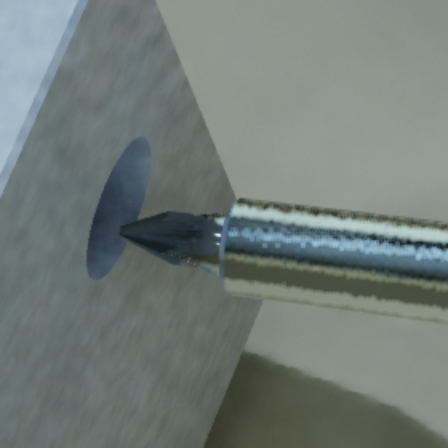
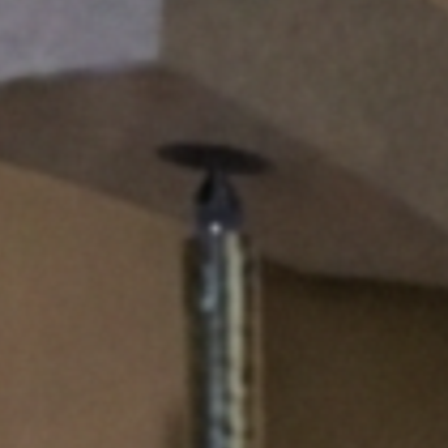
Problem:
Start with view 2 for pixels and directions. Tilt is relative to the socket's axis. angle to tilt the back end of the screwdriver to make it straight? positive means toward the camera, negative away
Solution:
-10°
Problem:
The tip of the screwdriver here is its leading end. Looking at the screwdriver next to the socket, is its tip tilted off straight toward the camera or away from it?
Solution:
Its tip is tilted off away from the camera.
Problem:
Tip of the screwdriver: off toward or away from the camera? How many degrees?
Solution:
Away, 10°
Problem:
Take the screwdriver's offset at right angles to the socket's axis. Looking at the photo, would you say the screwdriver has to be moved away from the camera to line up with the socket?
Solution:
No
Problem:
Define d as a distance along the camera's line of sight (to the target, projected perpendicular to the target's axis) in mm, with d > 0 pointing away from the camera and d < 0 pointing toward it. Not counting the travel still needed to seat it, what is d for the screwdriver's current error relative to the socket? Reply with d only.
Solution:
2.9
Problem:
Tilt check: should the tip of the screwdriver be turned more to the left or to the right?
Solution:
right
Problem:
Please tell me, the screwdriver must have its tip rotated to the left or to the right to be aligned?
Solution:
To the right.
